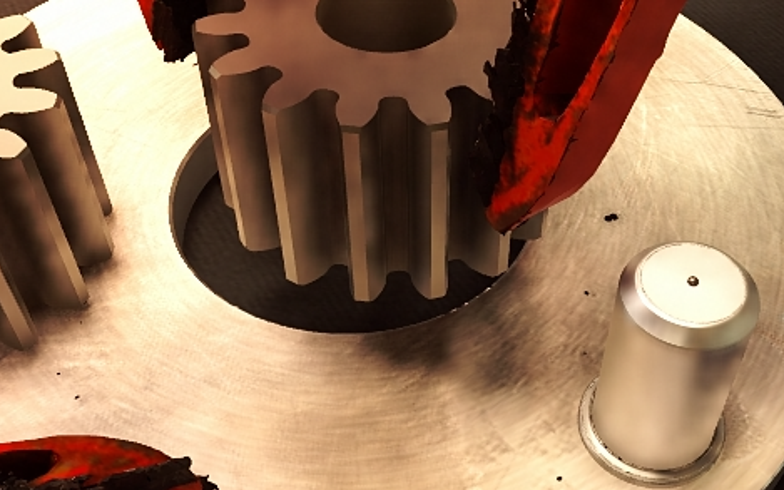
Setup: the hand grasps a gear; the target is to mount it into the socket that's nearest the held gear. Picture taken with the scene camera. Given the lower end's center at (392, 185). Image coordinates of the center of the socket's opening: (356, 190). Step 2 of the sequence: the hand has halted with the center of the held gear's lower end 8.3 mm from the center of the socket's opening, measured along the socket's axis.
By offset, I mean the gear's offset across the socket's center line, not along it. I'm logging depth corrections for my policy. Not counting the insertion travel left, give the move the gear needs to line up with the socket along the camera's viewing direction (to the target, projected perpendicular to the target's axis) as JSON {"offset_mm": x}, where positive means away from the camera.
{"offset_mm": 8.0}
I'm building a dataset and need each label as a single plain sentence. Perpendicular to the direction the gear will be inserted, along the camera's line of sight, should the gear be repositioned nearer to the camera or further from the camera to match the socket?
It should be repositioned further from the camera.
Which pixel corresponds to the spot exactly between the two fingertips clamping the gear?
(357, 124)
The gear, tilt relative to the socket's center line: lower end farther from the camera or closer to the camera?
Closer
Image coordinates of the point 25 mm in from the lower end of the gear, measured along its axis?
(386, 14)
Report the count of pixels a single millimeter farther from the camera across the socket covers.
5.0
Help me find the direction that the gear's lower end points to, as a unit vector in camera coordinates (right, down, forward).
[-0.05, 0.66, 0.75]
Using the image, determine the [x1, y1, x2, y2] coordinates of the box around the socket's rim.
[172, 77, 534, 330]
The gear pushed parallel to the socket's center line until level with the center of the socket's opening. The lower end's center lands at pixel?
(394, 229)
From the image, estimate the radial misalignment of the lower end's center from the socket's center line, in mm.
9.4 mm
